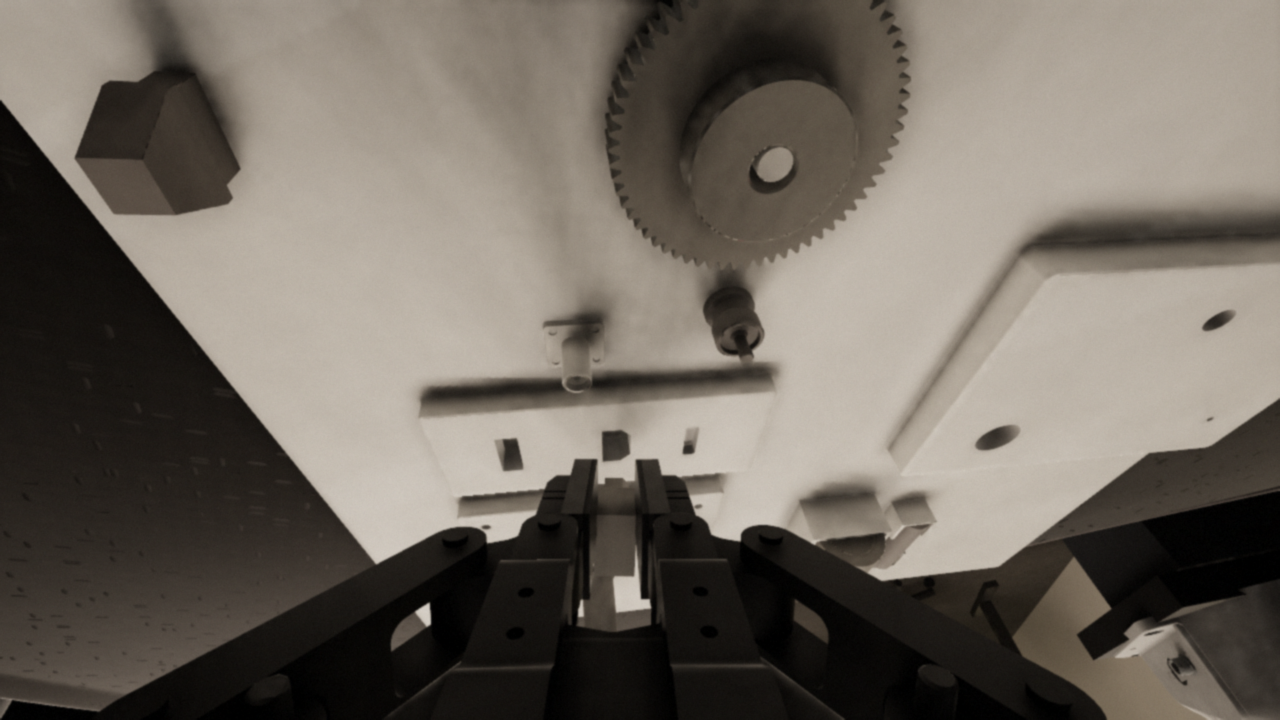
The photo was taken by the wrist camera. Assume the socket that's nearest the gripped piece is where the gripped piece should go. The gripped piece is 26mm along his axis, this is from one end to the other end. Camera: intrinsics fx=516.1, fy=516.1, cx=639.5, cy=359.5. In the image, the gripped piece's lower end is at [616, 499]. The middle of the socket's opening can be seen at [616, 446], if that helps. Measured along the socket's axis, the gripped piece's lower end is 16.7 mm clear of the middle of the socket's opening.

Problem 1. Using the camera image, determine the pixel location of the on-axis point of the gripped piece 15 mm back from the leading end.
[615, 525]

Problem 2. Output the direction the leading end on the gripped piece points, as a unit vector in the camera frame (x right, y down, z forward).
[-0.03, -0.28, 0.96]

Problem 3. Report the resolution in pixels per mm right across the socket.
2.8

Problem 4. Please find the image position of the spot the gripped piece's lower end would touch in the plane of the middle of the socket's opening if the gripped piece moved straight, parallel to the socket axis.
[612, 458]

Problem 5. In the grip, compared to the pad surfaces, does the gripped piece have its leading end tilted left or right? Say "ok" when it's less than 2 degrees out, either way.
ok

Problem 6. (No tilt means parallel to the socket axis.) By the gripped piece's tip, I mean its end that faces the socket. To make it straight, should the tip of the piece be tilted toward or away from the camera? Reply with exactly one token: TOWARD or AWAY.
TOWARD

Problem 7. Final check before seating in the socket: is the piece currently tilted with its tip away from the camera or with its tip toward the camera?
It is tilted with its tip 30° away from the camera.

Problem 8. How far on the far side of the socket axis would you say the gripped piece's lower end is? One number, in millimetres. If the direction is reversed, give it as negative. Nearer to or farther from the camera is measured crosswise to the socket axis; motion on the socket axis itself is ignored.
7.3

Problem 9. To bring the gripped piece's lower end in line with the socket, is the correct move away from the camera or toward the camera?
toward
